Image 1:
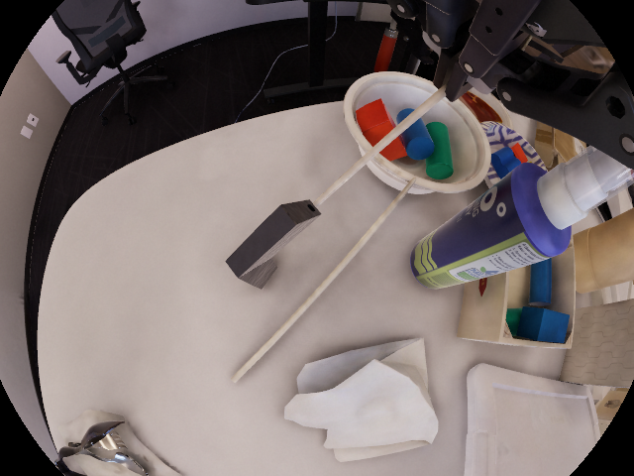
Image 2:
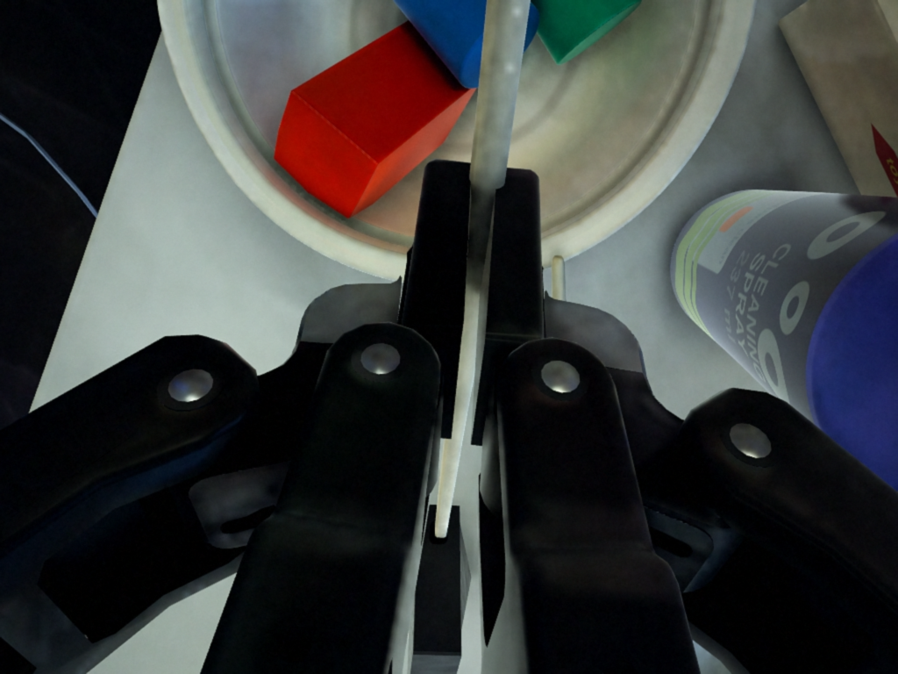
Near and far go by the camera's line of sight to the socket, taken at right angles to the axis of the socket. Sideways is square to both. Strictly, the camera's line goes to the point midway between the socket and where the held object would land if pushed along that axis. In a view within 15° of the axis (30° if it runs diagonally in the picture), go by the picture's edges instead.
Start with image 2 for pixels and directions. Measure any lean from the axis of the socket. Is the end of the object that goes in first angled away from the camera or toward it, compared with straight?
away
